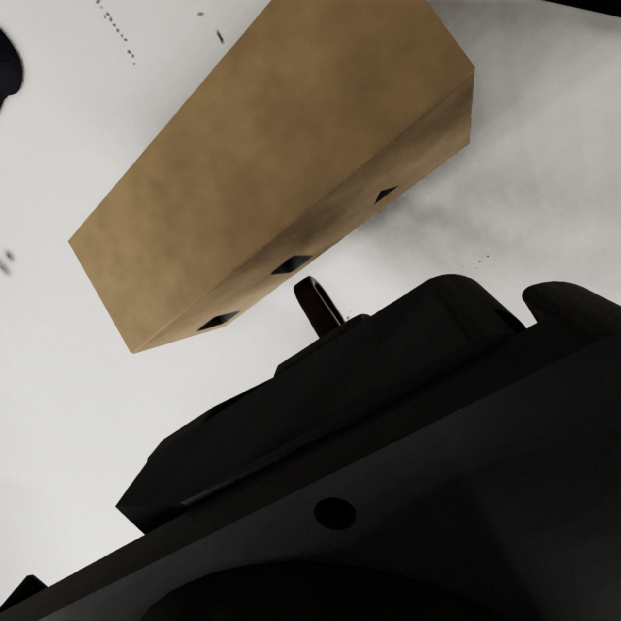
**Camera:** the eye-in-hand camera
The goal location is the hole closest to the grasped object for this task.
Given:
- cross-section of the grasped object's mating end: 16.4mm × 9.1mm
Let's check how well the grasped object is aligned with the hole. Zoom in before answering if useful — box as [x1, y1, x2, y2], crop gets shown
[250, 210, 360, 320]
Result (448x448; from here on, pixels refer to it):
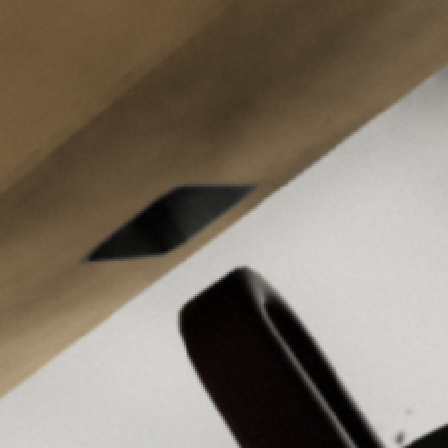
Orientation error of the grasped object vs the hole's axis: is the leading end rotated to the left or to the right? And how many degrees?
0°
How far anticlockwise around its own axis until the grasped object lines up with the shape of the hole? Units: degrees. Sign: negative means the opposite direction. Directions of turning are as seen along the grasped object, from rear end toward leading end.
8
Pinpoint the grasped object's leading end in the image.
(213, 284)
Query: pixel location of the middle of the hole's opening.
(172, 222)
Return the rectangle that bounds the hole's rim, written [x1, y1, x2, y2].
[79, 187, 256, 261]
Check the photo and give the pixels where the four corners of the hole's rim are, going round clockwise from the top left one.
(79, 261), (174, 187), (256, 187), (169, 252)
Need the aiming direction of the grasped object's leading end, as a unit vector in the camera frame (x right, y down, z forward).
[-0.52, -0.84, 0.11]
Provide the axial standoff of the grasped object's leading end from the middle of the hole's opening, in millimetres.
6.5 mm
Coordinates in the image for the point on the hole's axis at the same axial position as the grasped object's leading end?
(209, 282)
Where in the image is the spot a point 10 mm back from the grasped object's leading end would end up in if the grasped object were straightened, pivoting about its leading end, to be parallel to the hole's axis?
(269, 374)
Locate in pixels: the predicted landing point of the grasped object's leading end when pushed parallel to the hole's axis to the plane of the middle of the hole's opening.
(176, 225)
